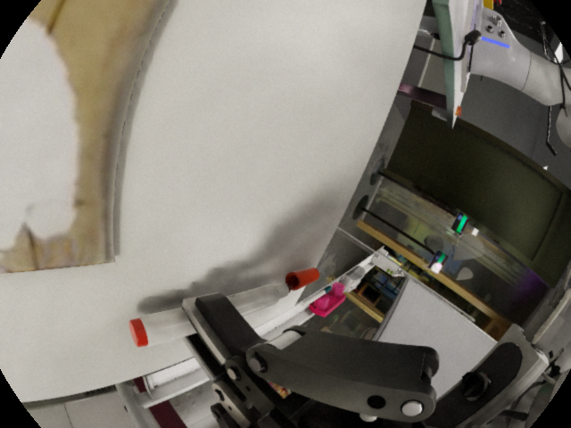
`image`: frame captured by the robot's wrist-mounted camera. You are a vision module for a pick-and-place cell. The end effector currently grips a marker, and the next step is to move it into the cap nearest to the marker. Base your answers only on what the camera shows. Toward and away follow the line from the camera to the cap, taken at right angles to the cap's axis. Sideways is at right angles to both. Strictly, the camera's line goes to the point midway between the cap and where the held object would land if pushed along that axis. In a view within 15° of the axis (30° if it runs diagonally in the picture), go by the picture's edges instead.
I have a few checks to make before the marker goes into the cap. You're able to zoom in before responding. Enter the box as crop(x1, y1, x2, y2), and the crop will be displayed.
crop(240, 260, 340, 360)
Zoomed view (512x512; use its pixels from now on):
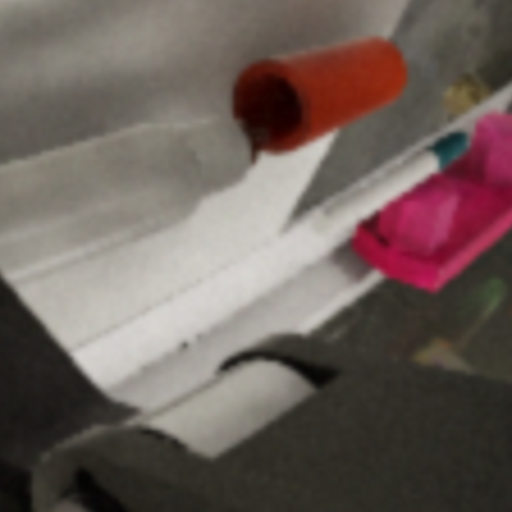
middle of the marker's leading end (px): x=269, y=133
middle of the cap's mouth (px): x=269, y=108
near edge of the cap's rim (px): x=297, y=98
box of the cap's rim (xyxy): [240, 73, 300, 142]
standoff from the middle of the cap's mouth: 8 mm
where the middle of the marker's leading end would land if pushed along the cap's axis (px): x=297, y=122

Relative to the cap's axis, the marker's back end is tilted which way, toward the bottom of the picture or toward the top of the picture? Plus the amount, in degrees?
down, 0.5°

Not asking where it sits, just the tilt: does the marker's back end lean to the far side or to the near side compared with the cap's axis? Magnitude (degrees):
far side, 0.6°

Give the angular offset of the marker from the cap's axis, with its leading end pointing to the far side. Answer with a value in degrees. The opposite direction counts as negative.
-0.6

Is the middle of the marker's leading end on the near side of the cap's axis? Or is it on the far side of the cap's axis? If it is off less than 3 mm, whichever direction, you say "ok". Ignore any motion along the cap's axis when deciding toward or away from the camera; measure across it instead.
near side

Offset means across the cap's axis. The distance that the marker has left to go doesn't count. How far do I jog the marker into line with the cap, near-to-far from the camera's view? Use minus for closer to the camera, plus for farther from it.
+4 mm
